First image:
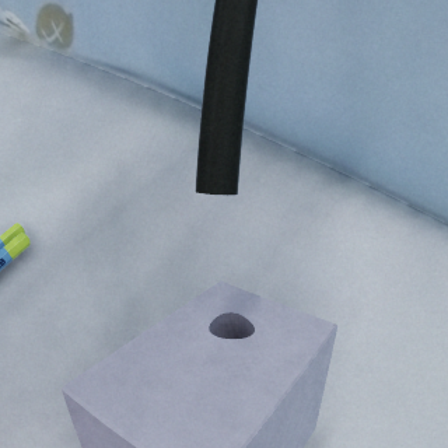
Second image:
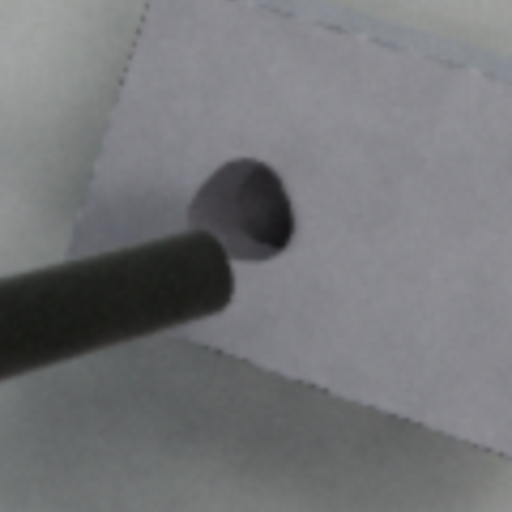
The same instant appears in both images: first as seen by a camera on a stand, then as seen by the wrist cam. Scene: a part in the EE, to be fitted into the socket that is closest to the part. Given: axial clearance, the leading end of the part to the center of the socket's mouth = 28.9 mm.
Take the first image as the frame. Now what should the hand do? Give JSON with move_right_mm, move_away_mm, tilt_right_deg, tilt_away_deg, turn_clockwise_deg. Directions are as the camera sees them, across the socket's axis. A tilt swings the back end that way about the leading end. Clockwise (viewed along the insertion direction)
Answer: {"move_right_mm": 4.1, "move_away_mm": 2.1, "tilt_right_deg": 0, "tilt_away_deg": -10, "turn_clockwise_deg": 0}
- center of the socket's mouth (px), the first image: (231, 326)
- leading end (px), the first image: (216, 192)
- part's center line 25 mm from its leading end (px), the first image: (230, 45)
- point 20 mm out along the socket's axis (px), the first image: (236, 237)
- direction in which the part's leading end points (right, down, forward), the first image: [-0.10, 0.98, 0.19]
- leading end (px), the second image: (192, 274)
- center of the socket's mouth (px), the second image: (241, 212)
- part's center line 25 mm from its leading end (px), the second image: (47, 316)
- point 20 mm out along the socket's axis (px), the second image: (182, 225)
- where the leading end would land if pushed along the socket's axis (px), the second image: (276, 250)
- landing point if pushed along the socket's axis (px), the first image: (211, 331)

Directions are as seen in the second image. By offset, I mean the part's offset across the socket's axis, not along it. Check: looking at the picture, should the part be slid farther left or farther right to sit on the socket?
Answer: Farther left

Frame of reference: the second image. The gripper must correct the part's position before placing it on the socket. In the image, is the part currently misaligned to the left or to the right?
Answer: To the right
